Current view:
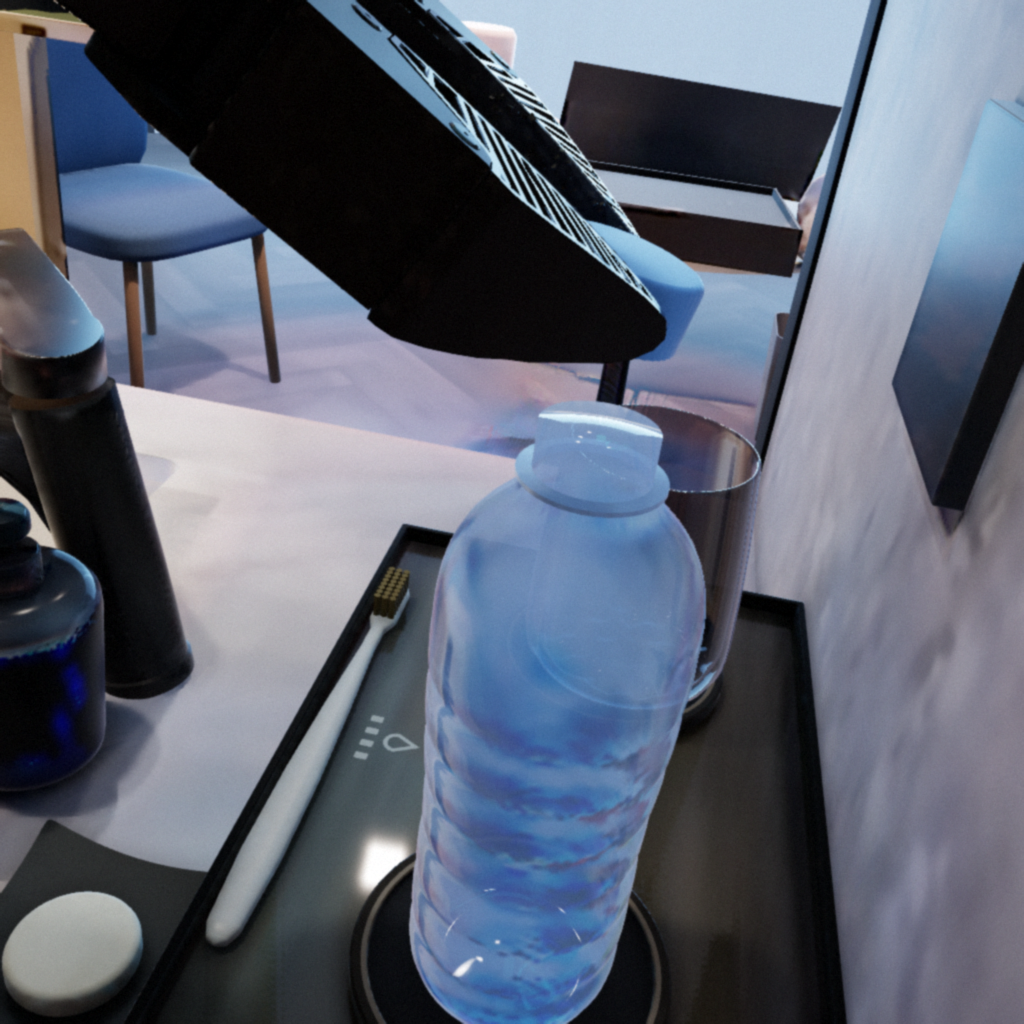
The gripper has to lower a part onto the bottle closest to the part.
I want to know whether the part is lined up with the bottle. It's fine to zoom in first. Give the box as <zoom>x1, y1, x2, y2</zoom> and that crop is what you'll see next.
<zoom>450, 210, 780, 540</zoom>
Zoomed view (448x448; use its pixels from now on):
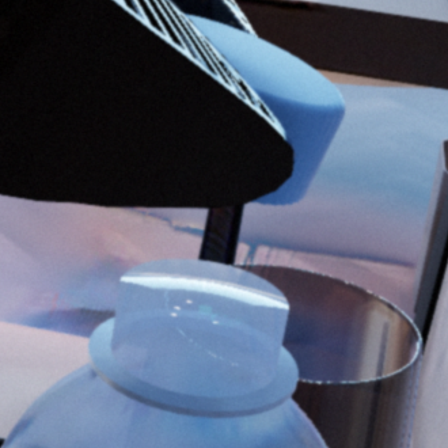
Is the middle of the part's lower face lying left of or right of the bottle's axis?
Left
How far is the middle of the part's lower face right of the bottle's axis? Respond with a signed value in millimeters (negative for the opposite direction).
-3.3
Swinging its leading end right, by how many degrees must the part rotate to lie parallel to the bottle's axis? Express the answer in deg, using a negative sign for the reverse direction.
14
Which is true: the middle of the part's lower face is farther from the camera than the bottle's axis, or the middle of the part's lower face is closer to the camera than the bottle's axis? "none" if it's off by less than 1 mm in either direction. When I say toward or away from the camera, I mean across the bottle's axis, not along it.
Closer
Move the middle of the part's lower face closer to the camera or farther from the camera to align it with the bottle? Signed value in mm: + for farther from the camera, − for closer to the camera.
2.0
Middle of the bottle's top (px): [204, 295]
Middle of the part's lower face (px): [205, 150]
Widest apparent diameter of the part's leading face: 219 px
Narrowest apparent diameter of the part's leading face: 66 px
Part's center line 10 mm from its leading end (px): [234, 84]
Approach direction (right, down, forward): [-0.11, 0.86, 0.50]
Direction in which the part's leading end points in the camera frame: [-0.35, 0.81, 0.48]
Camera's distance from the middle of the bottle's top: 21.1 cm
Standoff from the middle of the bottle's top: 22.6 mm
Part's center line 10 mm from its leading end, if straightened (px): [216, 80]
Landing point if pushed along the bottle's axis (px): [181, 297]
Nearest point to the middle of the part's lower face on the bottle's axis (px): [229, 149]
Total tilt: 14°
